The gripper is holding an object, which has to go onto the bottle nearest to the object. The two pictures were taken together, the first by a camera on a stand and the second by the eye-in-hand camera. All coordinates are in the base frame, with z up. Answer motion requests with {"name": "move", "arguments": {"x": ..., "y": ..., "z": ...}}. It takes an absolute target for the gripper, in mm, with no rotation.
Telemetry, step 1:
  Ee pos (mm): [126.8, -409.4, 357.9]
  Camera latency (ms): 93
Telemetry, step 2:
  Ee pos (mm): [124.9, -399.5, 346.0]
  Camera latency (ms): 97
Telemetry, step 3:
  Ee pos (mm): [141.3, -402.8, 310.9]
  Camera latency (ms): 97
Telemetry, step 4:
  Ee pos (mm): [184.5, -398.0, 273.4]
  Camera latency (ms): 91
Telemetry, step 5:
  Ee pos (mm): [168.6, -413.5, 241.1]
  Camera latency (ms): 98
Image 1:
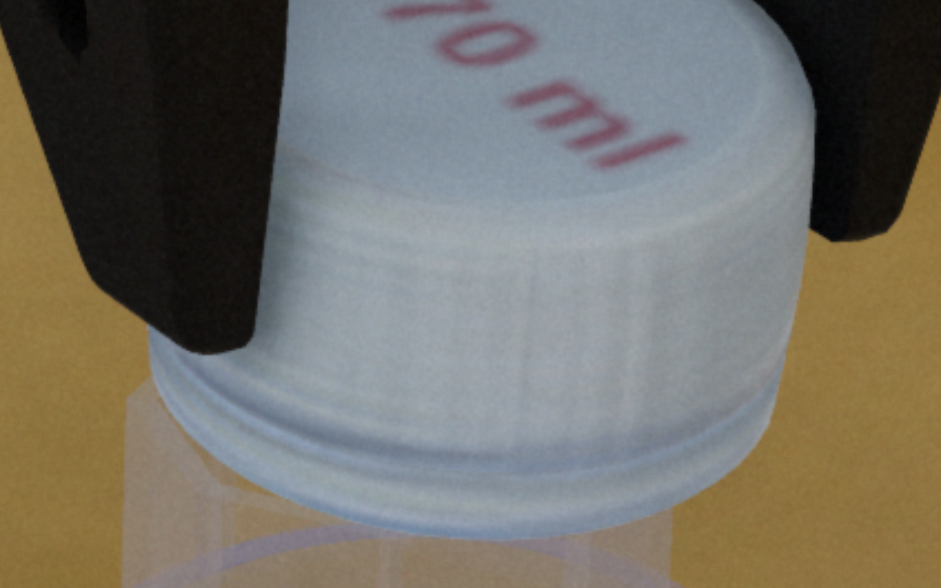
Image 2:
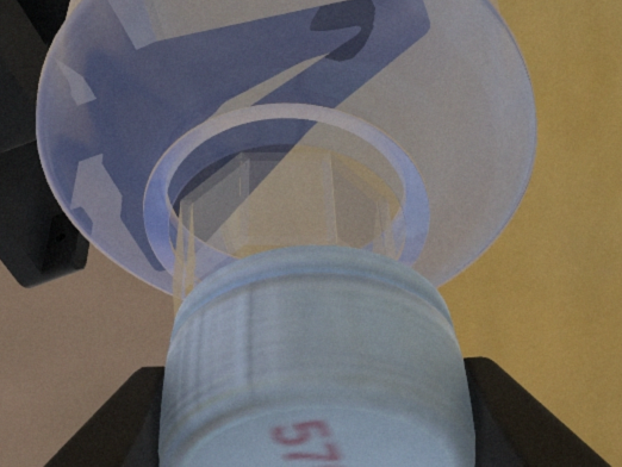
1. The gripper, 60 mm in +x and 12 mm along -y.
{"name": "move", "arguments": {"x": 228.6, "y": -425.5, "z": 241.1}}
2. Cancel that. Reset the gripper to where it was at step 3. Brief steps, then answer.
Now at [168.6, -413.5, 241.1]
Move by [-27.3, 10.7, 69.8]
x: 168.6 - 27.3 = 141.3
y: -413.5 + 10.7 = -402.8
z: 241.1 + 69.8 = 310.9
So: {"name": "move", "arguments": {"x": 141.3, "y": -402.8, "z": 310.9}}
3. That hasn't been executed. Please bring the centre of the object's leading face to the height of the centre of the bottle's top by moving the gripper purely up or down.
{"name": "move", "arguments": {"x": 168.6, "y": -413.5, "z": 239.2}}
